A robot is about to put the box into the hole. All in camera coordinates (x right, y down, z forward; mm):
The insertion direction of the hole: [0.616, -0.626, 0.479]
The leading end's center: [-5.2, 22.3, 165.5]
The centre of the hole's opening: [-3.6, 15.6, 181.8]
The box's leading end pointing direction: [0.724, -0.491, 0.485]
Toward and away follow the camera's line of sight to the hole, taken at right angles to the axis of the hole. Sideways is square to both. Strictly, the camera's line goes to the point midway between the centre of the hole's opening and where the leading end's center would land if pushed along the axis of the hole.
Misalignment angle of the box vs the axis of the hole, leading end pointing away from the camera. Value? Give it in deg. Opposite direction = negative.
1.5

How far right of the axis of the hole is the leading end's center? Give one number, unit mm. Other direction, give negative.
4.3

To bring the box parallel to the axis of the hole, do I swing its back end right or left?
right

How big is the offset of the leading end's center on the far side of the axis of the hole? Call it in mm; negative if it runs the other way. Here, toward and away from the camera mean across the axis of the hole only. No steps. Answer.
-11.3
